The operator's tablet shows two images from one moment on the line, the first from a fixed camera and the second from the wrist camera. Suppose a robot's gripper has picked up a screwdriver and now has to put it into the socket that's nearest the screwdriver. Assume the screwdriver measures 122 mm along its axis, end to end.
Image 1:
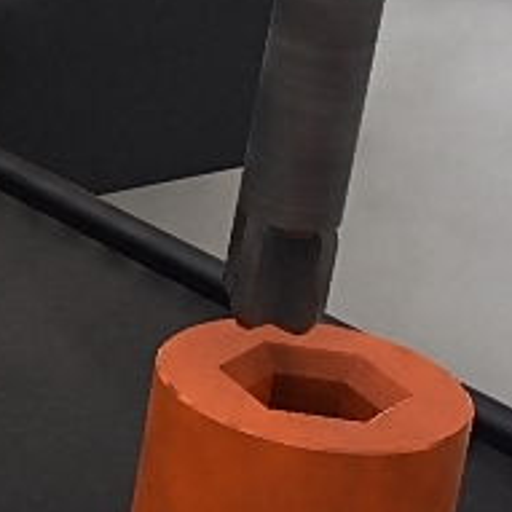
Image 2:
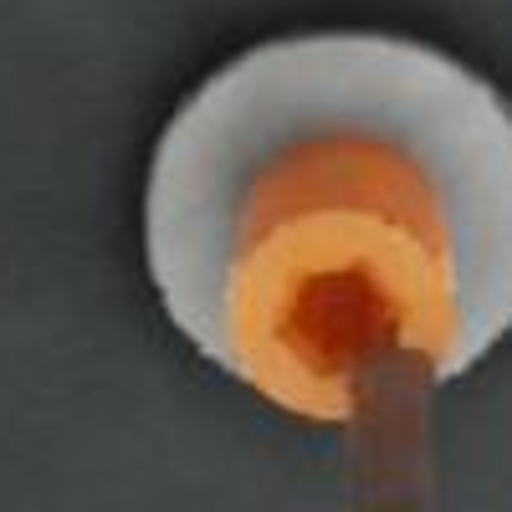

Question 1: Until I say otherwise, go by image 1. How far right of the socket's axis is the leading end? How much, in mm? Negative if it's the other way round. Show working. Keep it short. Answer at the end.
Leading end at (268, 320), socket at (315, 381)
Gap along the axis ≈ 6.5 mm
Pushed straight in, it lands at (256, 389)
Its miss has a component of 56.0 px left
Scale that way ≈ 11.57 px/mm
Offset = 56.0 / 11.57 = 4.8 mm
Answer: -4.8
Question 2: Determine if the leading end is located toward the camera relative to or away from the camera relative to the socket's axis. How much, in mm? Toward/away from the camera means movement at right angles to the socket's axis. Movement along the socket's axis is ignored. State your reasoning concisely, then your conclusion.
Image 1: leading end at (268, 320), socket at (315, 381)
Image 2: leading end at (390, 353), socket at (339, 318)
Let g be the gap along the axis, d the offset away from image 1's camera, and s the offset to the right in image 1
s ≈ -4.8 mm
In image 1 it looks 4.4 mm out along the axis: 0.92 g + 0.39 d = 4.4
In image 2 it looks 6.3 mm across the axis (right is positive): -0.8 d - 0.6 s = 6.3
Solving: g = 6.6 mm, d = -4.3 mm
Answer: Toward, 4.3 mm
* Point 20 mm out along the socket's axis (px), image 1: (353, 168)
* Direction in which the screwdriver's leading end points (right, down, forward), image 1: [-0.15, 0.93, 0.33]
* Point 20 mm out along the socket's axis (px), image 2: (336, 389)
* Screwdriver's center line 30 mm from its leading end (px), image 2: (388, 472)
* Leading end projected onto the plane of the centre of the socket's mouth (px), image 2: (390, 331)
